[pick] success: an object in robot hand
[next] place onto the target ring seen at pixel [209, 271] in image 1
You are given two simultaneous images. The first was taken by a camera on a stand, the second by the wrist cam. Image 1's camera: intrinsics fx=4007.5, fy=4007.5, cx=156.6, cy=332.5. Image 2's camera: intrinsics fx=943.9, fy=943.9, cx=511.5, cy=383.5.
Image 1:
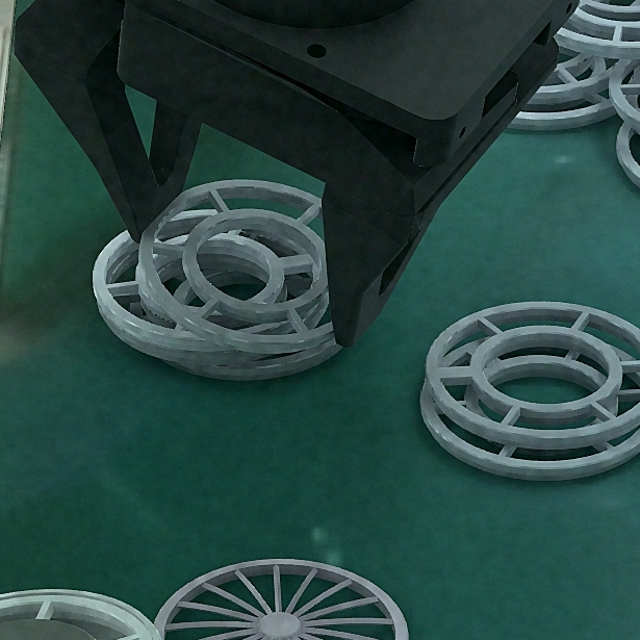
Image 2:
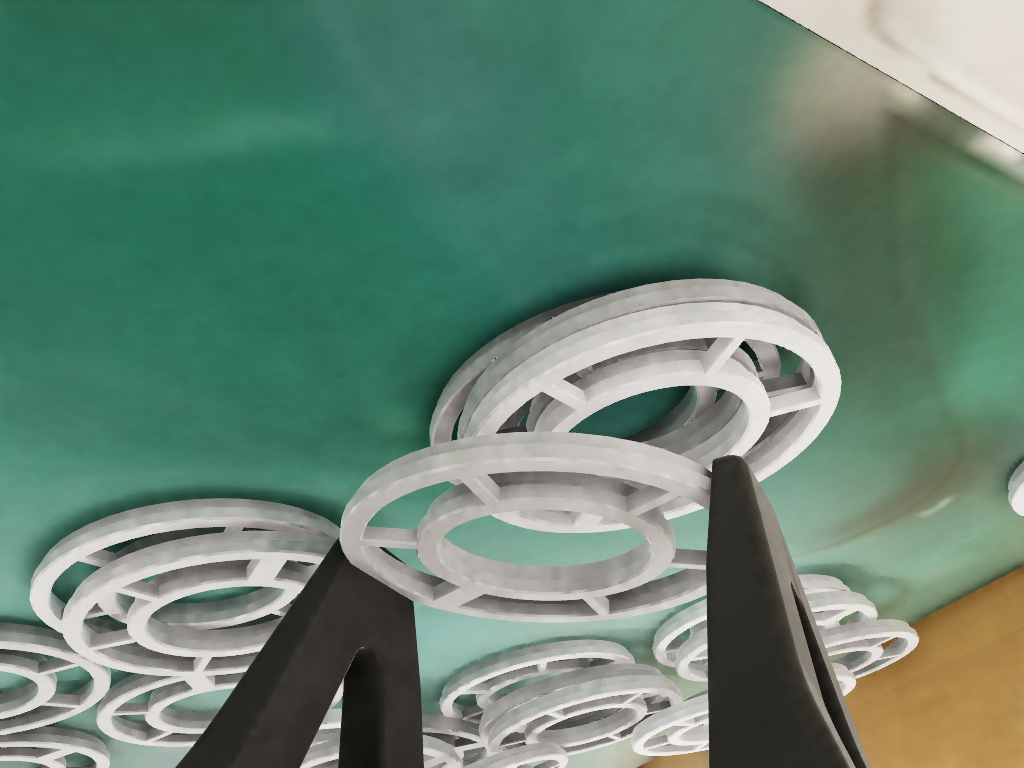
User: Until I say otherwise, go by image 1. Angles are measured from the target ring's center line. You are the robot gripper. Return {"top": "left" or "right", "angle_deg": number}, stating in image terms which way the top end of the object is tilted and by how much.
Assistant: {"top": "right", "angle_deg": 8.0}
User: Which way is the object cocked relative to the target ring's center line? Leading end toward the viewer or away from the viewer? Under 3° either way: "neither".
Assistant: Away
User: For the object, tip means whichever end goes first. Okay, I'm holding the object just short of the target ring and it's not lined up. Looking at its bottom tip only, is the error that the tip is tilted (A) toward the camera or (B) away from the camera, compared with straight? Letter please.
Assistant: B
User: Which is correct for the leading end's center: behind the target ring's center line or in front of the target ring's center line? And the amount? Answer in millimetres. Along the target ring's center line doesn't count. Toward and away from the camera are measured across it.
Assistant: In front, 13.2 mm
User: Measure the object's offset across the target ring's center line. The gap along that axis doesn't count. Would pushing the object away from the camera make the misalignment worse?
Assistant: No
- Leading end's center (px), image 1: (255, 273)
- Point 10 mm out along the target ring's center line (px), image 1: (208, 233)
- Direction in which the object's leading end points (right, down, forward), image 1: [-0.11, 0.71, 0.69]
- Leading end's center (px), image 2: (545, 524)
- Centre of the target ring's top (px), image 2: (652, 446)
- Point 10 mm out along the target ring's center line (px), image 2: (674, 511)
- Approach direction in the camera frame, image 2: [-0.20, -0.81, 0.55]
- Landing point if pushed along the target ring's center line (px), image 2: (532, 474)
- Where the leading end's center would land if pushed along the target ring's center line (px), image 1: (256, 302)
